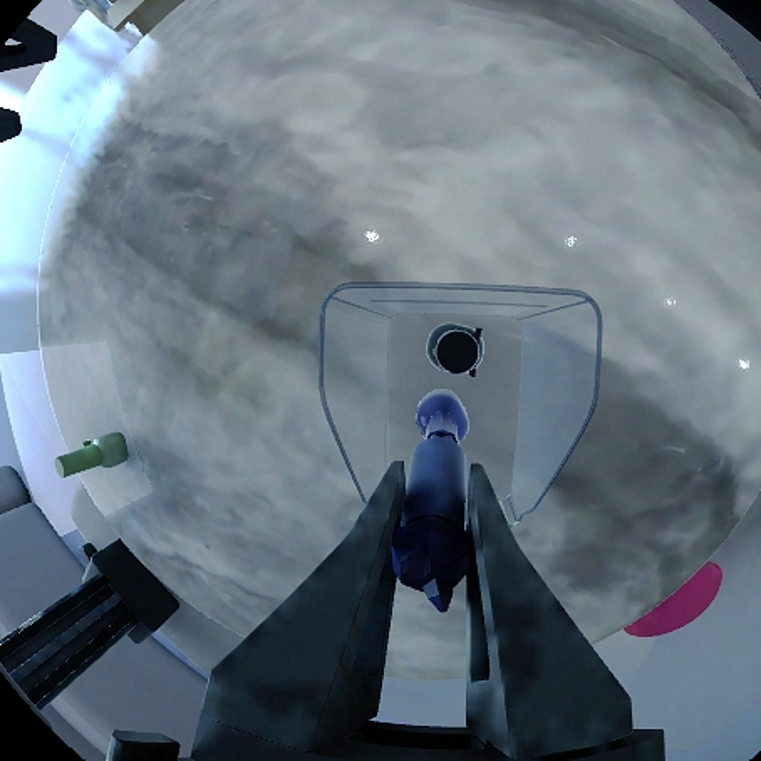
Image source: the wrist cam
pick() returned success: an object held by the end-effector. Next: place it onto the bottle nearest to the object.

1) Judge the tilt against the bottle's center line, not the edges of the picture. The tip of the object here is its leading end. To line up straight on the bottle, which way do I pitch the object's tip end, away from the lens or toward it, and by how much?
Away from the lens, 14°
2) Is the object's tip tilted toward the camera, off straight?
Yes.
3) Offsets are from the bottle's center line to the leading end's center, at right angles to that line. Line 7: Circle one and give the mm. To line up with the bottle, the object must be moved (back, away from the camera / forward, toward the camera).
Back, away from the camera, 3 mm
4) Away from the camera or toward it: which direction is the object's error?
Toward the camera.
